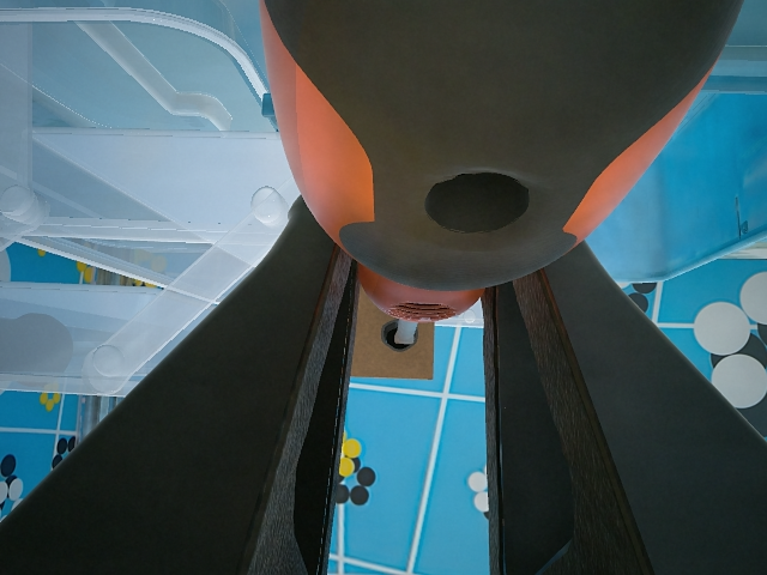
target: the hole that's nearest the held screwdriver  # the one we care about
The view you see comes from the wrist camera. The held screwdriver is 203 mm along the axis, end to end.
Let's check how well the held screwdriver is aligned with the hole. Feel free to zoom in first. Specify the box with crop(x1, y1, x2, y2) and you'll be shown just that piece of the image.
crop(340, 280, 460, 400)
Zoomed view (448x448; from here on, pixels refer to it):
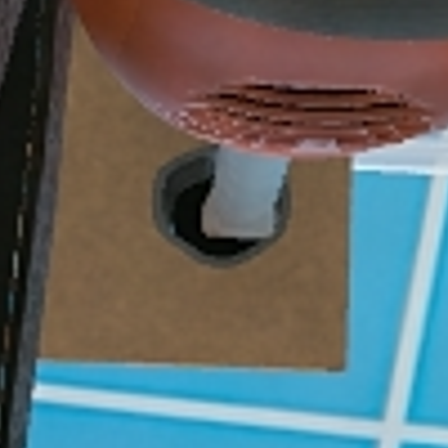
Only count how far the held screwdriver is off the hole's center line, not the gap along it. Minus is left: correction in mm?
-1 mm
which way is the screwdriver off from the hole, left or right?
right
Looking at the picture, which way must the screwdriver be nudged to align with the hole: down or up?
Up
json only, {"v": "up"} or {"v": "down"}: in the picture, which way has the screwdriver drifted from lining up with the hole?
{"v": "down"}
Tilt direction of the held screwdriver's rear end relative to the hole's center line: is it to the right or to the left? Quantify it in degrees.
Right, 2 deg
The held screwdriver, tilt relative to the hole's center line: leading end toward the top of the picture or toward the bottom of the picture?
Down
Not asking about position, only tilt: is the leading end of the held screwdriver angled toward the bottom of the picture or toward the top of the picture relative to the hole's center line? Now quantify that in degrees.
Down, 5 deg
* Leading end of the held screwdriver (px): (235, 233)
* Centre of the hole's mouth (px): (221, 201)
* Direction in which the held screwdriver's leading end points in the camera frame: [0.00, 0.21, 0.98]
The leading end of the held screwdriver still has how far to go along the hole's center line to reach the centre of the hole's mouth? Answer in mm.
Unclear from nearly end-on: about 0 to 8 mm. A side view would settle it.
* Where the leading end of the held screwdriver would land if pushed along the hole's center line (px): (235, 233)
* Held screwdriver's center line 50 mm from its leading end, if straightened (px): (232, 202)
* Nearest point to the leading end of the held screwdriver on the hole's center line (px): (221, 200)
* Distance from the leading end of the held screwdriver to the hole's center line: 3 mm
